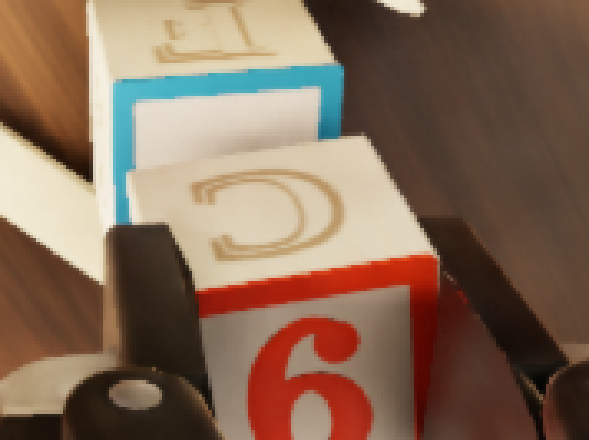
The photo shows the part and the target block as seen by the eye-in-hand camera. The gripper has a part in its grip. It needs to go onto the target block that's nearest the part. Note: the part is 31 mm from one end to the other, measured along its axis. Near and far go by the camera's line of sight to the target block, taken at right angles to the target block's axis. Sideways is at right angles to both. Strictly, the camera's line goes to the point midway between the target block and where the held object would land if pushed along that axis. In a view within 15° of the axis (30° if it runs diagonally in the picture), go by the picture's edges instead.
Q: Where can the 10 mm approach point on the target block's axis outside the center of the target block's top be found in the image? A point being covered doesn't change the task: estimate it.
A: [236, 214]
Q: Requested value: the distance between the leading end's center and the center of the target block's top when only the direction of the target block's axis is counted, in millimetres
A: 11 mm
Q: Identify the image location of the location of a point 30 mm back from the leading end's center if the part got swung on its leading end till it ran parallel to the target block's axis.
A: [302, 395]
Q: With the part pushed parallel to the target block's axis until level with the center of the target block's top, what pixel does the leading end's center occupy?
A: [242, 219]
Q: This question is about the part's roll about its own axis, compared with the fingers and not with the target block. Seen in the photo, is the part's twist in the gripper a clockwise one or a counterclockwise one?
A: It's a counterclockwise twist.
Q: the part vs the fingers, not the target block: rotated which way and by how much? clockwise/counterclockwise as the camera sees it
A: counterclockwise, 9°
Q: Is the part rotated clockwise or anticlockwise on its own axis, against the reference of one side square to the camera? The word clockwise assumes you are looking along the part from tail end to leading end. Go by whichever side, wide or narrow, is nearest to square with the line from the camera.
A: clockwise
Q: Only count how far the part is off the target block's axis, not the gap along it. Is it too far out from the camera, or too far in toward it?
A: Too far out from the camera, 6 mm.
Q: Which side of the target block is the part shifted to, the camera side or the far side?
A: The far side, 6 mm.
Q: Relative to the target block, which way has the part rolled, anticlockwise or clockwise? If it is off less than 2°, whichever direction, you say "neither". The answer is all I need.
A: anticlockwise
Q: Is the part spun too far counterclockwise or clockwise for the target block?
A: Counterclockwise
